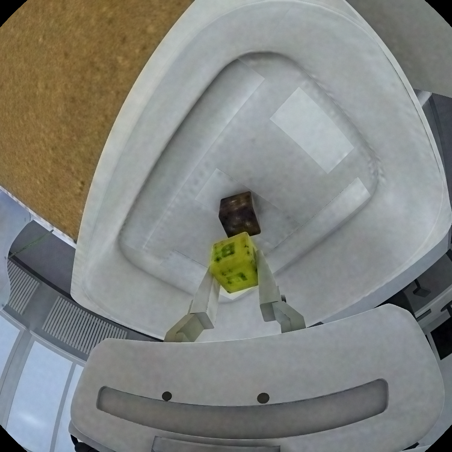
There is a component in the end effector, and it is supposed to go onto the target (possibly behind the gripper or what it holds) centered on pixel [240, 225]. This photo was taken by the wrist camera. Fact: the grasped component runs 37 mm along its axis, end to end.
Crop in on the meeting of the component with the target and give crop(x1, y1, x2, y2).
crop(170, 180, 280, 290)
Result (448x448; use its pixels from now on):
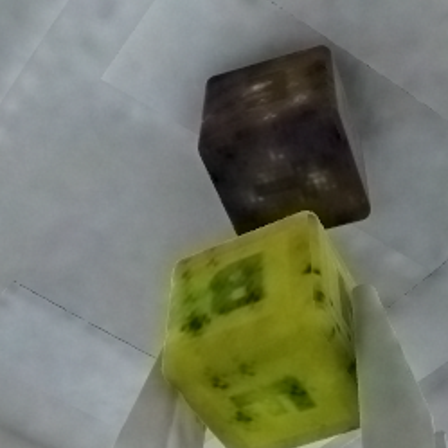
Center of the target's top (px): (286, 186)
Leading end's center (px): (274, 283)
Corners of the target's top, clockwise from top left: (196, 150), (334, 112), (371, 221), (244, 252)
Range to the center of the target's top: 21.3 cm
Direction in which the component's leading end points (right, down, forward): [0.03, -0.59, 0.81]
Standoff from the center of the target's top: 24.3 mm
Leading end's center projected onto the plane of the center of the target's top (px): (274, 218)
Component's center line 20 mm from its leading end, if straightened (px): (273, 346)
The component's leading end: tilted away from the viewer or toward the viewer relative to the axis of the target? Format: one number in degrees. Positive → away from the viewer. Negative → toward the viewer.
+1.2
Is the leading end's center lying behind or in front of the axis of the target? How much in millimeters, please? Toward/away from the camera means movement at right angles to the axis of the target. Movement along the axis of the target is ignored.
10.4 mm behind
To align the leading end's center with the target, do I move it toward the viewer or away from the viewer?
Toward
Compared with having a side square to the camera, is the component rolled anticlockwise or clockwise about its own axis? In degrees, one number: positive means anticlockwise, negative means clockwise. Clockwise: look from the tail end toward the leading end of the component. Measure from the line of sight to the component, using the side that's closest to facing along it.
+25.0
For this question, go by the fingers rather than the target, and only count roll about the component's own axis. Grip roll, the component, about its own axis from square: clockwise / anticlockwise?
Anticlockwise
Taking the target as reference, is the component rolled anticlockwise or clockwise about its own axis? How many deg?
8.1° anticlockwise
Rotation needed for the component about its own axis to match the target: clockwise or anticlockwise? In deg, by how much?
8.1° clockwise
